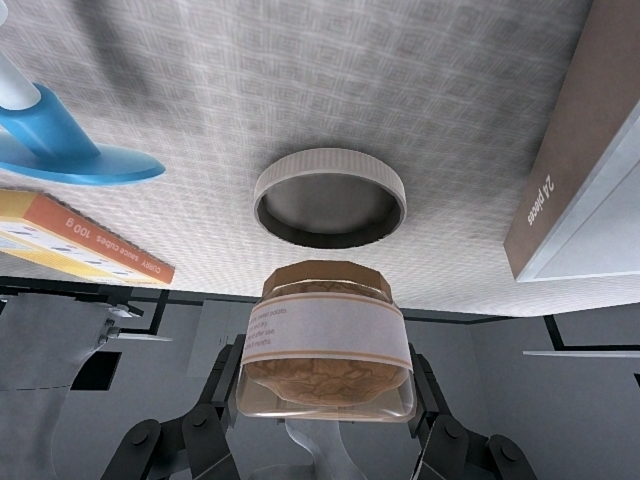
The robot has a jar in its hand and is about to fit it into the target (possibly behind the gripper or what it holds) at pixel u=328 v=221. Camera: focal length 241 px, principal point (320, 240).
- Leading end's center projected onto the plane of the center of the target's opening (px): (327, 244)
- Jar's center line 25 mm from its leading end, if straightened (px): (325, 334)
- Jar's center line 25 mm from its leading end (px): (325, 333)
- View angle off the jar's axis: 66 degrees
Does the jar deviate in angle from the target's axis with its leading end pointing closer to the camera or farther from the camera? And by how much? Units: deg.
10 degrees farther
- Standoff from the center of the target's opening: 32 mm
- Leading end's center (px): (326, 291)
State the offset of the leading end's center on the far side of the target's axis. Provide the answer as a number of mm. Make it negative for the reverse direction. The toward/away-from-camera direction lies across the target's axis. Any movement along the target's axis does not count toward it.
31
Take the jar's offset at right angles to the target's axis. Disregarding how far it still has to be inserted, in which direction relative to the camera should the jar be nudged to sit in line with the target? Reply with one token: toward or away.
toward
